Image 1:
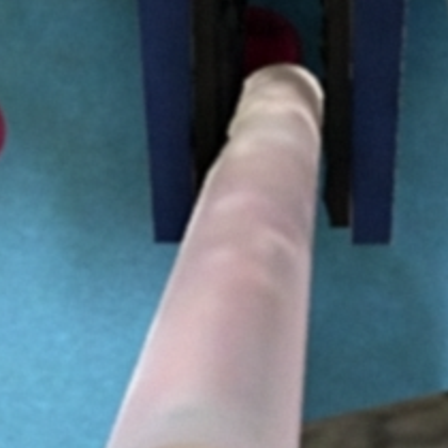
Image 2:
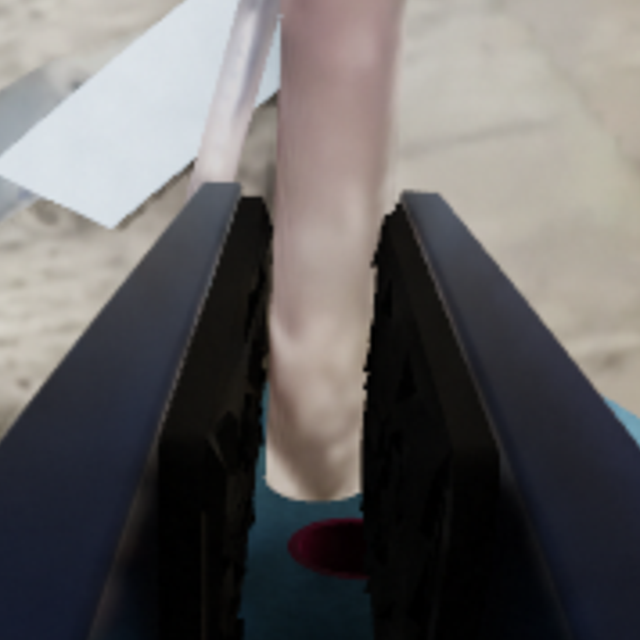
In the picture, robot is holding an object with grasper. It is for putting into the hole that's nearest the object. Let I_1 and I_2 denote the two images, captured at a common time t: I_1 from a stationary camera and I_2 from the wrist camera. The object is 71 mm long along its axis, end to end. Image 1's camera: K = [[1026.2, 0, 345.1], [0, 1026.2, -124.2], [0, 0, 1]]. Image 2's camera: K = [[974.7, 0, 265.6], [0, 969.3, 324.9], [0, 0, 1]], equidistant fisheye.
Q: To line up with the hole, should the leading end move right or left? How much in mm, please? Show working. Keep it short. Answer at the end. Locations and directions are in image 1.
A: Leading end at x=279, y=103, hole at x=247, y=55
Gap along the axis ≈ 5.8 mm
Pushed straight in, it lands at x=282, y=83
Its miss has a component of 40.2 px right
Scale that way ≈ 8.13 px/mm
Offset = 40.2 / 8.13 = 4.9 mm
=> Left, 4.9 mm
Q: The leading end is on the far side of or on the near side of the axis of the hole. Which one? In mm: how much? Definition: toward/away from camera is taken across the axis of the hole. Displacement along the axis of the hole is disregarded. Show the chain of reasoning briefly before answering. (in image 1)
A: Image 1: leading end at x=279, y=103, hole at x=247, y=55
Image 2: leading end at x=318, y=476, hole at x=359, y=547
Let g be the gap along the axis, d the offset away from image 1's camera, and s the offset to the right in image 1
s ≈ 4.9 mm
In image 1 it looks 4.5 mm out along the axis: 0.4 g + 0.92 d - 0.04 s = 4.5
In image 2 it looks 6.6 mm out along the axis: 0.89 g + 0.45 d + 0.06 s = 6.6
Solving: g = 5.8 mm, d = 2.6 mm
=> Far side, 2.6 mm
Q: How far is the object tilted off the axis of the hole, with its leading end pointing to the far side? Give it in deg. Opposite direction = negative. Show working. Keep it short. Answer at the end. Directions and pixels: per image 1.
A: Leading end at x=279, y=103
50 mm back along its center line: x=233, y=315
If it were straight, that would be at x=226, y=412
The difference has a component of 90.8 px to the near side
At about 12.47 px/mm, that's 90.8 / 12.47 = 7.3 mm
Its tail end leans asin(7.3 / 50) = 8° that way, so its leading end points to the far side
=> 8
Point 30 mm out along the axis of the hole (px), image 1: x=214, y=179
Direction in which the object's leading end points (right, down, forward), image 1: [0.00, -0.07, 1.00]
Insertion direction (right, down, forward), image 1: [0.01, -0.22, 0.98]
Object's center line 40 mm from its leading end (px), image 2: x=342, y=57
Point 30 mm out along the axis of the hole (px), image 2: x=385, y=237
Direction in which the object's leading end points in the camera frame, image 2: [-0.03, 0.92, 0.39]
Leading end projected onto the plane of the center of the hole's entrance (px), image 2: x=314, y=529
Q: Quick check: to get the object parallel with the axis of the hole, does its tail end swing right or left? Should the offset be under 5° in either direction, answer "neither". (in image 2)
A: neither
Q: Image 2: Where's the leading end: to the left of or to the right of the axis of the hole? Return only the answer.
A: Left
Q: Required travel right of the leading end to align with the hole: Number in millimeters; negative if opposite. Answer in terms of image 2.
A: 4.5
